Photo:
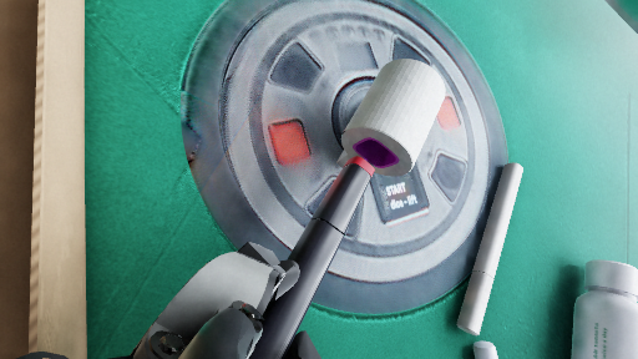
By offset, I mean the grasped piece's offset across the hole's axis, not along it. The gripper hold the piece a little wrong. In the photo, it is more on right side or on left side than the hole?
Left side
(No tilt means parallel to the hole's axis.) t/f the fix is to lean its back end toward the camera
false
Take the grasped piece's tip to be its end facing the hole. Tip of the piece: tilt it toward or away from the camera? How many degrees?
Toward, 2°
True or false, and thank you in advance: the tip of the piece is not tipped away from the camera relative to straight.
False
